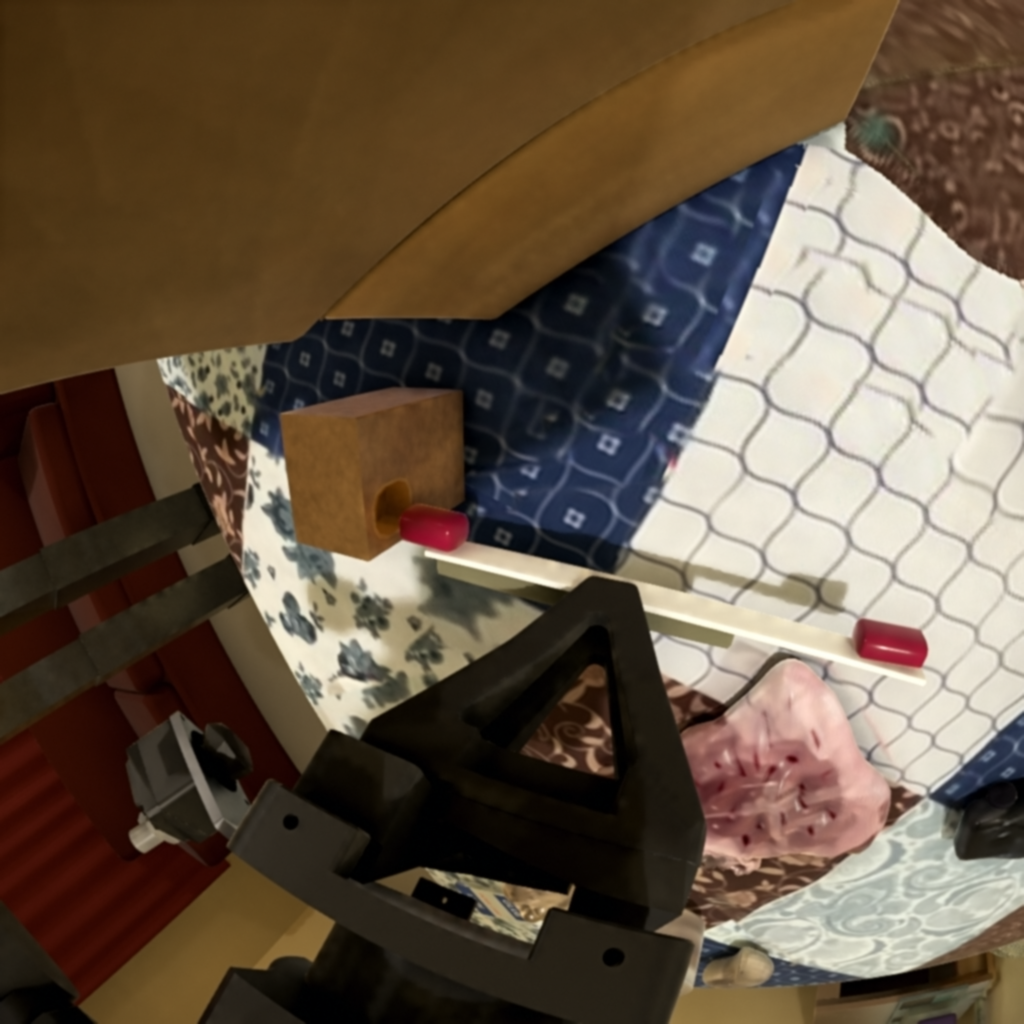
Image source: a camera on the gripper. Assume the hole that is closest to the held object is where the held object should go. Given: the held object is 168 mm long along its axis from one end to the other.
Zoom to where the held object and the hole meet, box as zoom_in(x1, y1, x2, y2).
zoom_in(300, 410, 520, 630)
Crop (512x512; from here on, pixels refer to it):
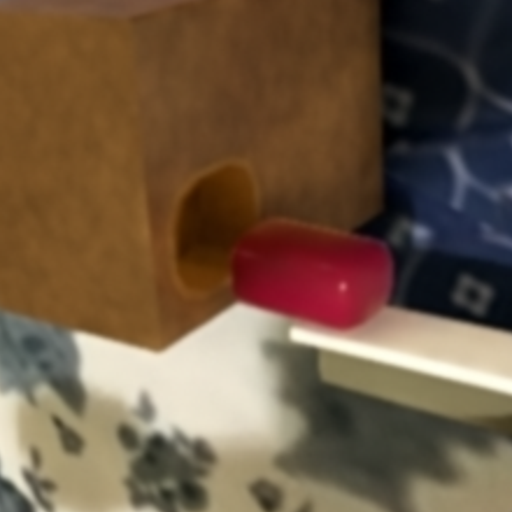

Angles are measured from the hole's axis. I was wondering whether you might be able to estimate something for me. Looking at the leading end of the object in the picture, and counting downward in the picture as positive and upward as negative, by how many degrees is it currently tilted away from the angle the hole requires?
-3°

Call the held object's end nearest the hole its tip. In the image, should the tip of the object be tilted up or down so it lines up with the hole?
down

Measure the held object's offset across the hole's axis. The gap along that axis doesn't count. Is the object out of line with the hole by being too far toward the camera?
No

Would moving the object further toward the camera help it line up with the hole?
Yes

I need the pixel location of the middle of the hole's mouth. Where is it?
(216, 228)

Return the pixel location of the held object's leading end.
(252, 258)

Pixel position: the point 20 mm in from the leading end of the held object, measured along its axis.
(372, 290)

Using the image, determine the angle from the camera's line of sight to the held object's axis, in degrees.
58

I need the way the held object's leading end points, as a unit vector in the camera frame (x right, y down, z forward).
[-0.91, -0.21, 0.36]

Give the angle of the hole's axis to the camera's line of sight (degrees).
55

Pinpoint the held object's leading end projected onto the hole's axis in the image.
(239, 232)

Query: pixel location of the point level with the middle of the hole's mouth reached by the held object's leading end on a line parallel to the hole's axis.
(229, 253)

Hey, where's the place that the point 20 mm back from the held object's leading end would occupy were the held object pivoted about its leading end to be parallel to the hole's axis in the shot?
(373, 281)

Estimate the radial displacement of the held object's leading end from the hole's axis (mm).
5
